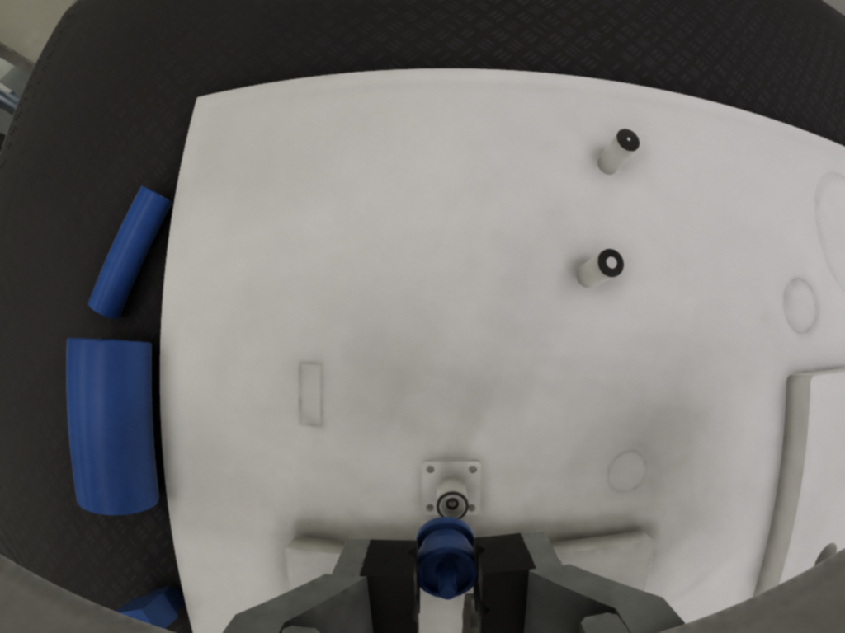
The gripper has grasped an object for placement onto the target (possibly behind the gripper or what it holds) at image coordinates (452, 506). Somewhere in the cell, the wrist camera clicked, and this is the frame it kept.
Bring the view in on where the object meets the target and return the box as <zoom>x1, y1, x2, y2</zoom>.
<zoom>370, 460, 520, 610</zoom>
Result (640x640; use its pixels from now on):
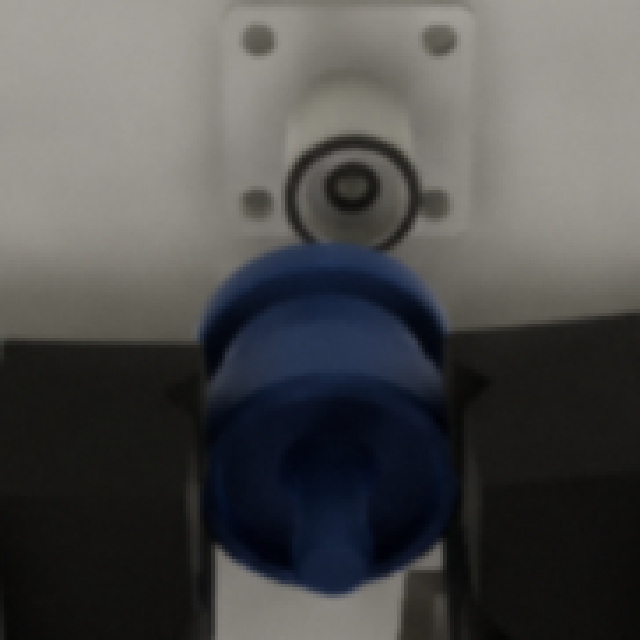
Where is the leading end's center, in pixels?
[321, 349]
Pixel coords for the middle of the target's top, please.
[353, 200]
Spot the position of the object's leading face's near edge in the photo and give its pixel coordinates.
[316, 238]
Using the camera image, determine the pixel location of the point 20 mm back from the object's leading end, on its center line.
[332, 543]
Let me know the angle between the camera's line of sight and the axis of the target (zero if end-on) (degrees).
21°
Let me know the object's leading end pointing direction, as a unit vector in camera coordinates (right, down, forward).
[0.03, 0.05, 1.00]
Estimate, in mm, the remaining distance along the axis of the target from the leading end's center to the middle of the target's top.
10.3 mm
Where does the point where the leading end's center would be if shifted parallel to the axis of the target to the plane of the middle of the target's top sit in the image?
[320, 279]
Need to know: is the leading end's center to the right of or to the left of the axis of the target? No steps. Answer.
Left
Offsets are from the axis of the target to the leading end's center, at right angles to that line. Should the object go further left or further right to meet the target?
right
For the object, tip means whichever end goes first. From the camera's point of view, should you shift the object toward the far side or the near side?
The near side
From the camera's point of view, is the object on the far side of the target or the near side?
The far side
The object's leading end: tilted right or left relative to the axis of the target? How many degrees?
Left, 1°
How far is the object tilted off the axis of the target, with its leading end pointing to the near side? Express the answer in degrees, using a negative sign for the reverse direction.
3
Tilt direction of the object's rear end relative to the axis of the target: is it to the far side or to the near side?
Far side
